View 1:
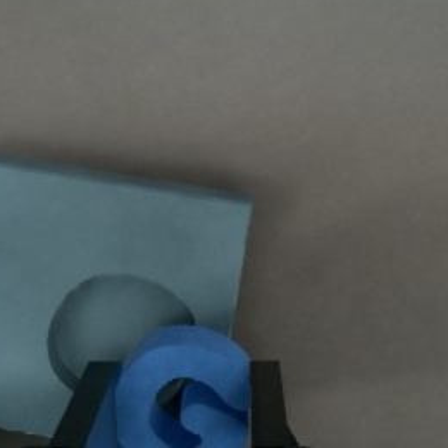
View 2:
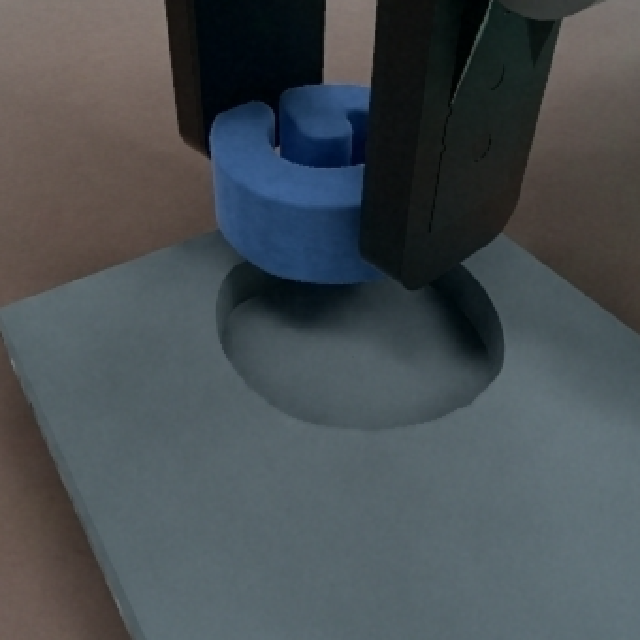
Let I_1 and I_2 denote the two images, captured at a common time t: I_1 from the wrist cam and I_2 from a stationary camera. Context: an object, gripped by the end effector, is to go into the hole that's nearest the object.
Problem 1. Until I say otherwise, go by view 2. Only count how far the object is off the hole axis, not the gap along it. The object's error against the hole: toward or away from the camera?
Away

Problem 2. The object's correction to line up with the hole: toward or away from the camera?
Toward

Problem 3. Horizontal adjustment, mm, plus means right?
4 mm

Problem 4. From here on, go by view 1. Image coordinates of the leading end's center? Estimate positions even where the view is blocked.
(186, 385)

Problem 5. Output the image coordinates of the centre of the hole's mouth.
(121, 341)

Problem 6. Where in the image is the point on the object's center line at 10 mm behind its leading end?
(183, 405)

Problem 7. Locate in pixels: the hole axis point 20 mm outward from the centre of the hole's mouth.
(105, 377)

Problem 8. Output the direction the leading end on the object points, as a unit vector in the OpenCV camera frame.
[0.05, -0.17, 0.98]

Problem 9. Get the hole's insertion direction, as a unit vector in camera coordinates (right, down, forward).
[0.06, -0.15, 0.99]

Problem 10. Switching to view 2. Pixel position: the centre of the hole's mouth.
(355, 317)

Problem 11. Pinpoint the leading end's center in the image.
(327, 214)

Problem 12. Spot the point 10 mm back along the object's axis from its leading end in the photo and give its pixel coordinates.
(329, 151)

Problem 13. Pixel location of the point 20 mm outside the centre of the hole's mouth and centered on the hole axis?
(364, 181)

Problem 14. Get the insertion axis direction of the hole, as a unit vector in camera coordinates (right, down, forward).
[0.00, 0.75, 0.66]

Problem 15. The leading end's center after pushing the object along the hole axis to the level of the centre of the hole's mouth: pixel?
(326, 227)

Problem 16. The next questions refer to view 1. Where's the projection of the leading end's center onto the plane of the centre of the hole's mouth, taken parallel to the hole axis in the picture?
(187, 380)
